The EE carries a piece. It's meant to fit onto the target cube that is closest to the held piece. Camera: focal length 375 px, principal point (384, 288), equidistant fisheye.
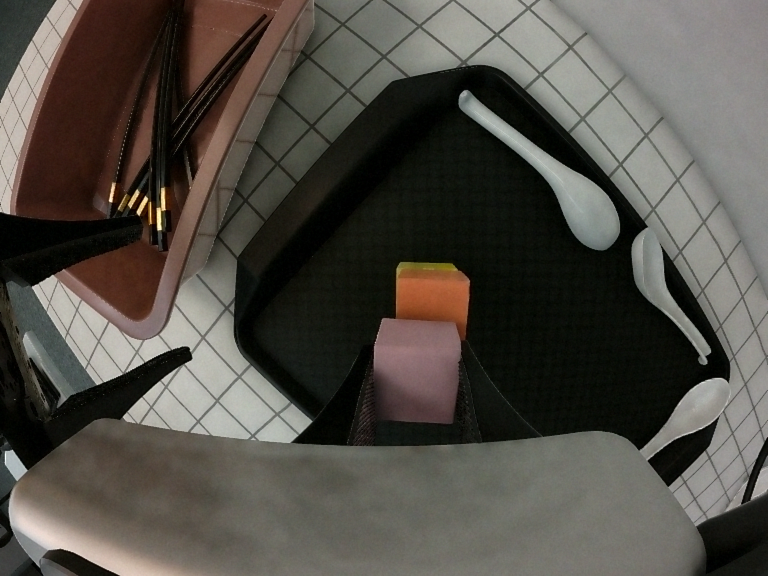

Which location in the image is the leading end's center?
(416, 353)
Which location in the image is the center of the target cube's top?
(432, 314)
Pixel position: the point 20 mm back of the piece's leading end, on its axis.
(416, 372)
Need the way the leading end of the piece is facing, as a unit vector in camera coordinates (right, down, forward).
[0.09, -0.23, 0.97]
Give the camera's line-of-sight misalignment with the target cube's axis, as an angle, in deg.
14
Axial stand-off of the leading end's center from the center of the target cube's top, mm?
Can't tell exactly when looking along the axis: roughly 0 to 16 mm. A look from the side would help.
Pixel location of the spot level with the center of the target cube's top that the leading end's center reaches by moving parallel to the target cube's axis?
(416, 350)
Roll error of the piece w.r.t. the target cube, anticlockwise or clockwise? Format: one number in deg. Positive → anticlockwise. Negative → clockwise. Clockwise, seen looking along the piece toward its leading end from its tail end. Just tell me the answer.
-2
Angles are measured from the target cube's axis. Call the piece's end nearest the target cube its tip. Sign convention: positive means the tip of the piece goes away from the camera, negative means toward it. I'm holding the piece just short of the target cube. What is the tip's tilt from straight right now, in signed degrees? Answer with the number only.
-4
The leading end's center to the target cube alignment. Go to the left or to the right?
right
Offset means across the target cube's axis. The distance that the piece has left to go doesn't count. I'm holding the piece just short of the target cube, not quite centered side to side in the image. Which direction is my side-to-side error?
Leftward.
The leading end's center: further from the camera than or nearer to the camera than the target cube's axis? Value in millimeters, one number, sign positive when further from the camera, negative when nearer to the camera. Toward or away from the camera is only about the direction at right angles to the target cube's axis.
18
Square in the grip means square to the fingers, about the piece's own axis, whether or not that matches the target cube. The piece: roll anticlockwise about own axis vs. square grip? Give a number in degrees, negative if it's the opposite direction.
-6
